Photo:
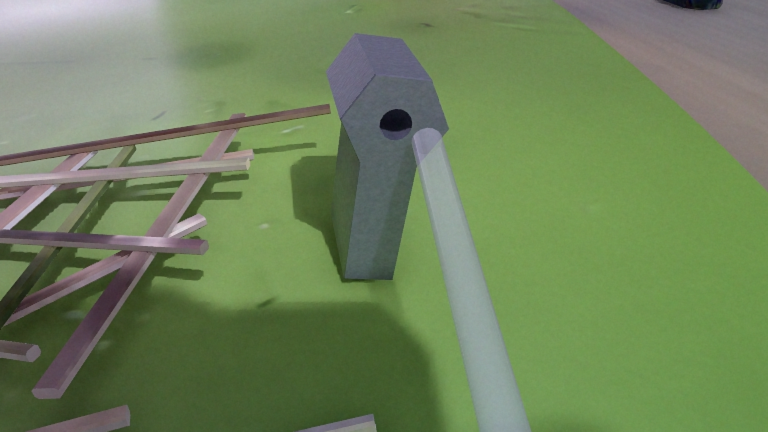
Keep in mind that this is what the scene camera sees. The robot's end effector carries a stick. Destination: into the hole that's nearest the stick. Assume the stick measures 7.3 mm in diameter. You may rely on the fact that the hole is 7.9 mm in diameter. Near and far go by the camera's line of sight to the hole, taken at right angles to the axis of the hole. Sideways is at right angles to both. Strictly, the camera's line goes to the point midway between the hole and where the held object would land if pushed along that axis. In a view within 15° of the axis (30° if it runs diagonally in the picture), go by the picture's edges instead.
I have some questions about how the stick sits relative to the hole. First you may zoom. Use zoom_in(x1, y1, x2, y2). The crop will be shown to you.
zoom_in(360, 60, 510, 210)
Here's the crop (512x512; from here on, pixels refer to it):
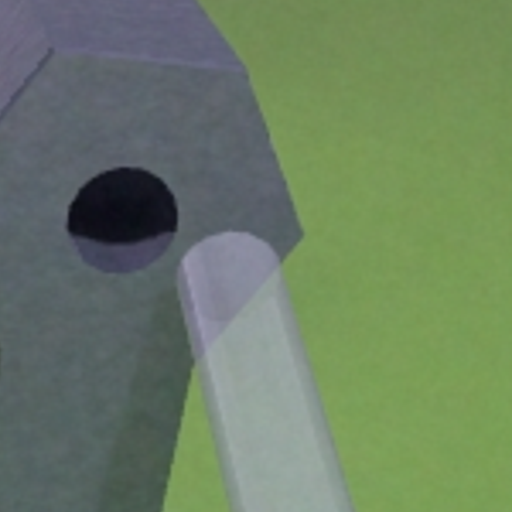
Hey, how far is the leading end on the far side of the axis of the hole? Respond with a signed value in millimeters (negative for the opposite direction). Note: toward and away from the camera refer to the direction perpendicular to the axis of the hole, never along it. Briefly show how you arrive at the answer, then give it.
Leading end at (228, 277), hole at (122, 221)
Gap along the axis ≈ 4.1 mm
Pushed straight in, it lands at (215, 254)
Its miss has a component of 73.4 px away from the camera
Scale that way ≈ 12.9 px/mm
Offset = 73.4 / 12.9 = 5.7 mm
So: 5.7
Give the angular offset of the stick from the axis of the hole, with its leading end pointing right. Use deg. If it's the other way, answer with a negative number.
8
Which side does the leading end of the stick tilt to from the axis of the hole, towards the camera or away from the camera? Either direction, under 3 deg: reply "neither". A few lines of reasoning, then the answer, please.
If it were straight, the stick would be seen about 27° from end-on
It's seen about 34° from end-on
Its back end leans 34 - 27 = 7° away from the camera, so its leading end points towards the camera
So: Towards
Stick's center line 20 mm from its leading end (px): (275, 452)
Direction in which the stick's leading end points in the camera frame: [-0.10, -0.64, 0.77]
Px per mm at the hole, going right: 14.3
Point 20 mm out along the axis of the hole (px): (180, 339)
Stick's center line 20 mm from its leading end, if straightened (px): (299, 403)
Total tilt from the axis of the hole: 11 deg
